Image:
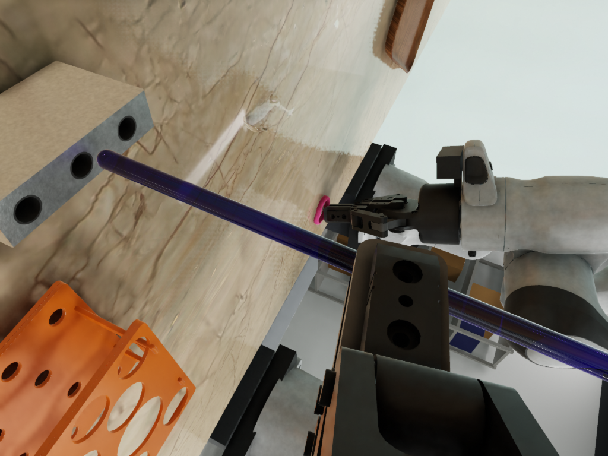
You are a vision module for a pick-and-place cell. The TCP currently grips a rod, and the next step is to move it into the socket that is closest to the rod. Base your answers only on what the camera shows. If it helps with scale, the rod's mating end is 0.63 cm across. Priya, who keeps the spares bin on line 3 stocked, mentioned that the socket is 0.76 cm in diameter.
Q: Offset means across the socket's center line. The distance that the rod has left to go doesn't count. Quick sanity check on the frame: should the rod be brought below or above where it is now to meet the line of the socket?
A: Below

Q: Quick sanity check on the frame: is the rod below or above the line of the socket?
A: Above

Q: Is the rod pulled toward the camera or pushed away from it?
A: pushed

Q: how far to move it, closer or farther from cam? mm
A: closer, 2.8 mm

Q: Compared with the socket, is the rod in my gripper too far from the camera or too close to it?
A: It's too far from the camera.
